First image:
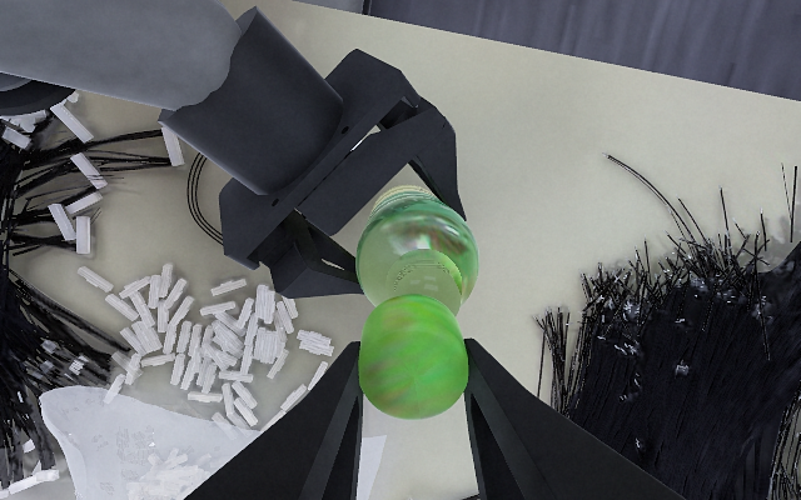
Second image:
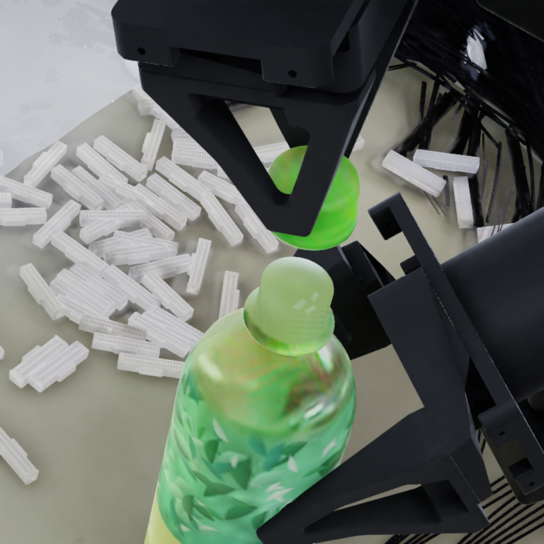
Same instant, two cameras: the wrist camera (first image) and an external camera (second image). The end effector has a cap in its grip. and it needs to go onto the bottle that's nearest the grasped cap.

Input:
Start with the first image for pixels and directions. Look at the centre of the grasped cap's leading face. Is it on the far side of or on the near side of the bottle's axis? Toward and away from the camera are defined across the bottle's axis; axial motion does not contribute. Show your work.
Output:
The first image: leading end at (411, 337), bottle at (427, 301)
The second image: leading end at (309, 217), bottle at (297, 284)
Let g be the gap along the axis, d the offset away from the first image's camera, and s the offset to the right in the first image
s ≈ -7.1 mm
In the first image it looks 9.7 mm out along the axis: 0.33 g + 0.94 d + 0.07 s = 9.7
In the second image it looks 21.7 mm out along the axis: 0.67 g + 0.01 d - 0.74 s = 21.7
Solving: g = 24.5 mm, d = 2.2 mm
Answer: far side
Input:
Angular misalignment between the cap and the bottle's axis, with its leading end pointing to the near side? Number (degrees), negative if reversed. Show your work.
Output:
Leading end at (411, 337)
10 mm back along its center line: (412, 356)
If it were straight, that would be at (412, 352)
The difference has a component of 3.7 px to the far side
At about 3.32 px/mm, that's 3.7 / 3.32 = 1.1 mm
Its tail end leans asin(1.1 / 10) = 6° that way, so its leading end points to the near side
Answer: 6
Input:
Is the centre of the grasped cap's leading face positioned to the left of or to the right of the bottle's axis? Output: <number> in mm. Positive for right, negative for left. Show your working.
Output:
Leading end at (411, 337), bottle at (427, 301)
Gap along the axis ≈ 24.4 mm
Pushed straight on, it lands at (408, 310)
Its miss has a component of 19.8 px left
Scale that way ≈ 2.77 px/mm
Offset = 19.8 / 2.77 = 7.1 mm
Answer: -7.1
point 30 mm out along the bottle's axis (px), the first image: (435, 334)
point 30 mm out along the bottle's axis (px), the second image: (315, 223)
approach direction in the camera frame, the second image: [-0.18, 0.65, 0.74]
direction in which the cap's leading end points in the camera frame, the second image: [-0.08, 0.69, 0.72]
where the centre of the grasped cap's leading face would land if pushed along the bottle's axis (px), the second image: (295, 267)
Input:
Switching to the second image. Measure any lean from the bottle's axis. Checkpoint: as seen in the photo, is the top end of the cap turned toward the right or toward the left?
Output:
left
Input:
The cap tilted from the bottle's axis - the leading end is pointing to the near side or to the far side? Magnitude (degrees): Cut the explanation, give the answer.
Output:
near side, 1°
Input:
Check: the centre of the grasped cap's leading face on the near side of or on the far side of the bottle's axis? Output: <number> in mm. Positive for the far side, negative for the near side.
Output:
7.2
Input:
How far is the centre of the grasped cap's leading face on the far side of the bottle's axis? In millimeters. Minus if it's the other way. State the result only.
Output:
7.2
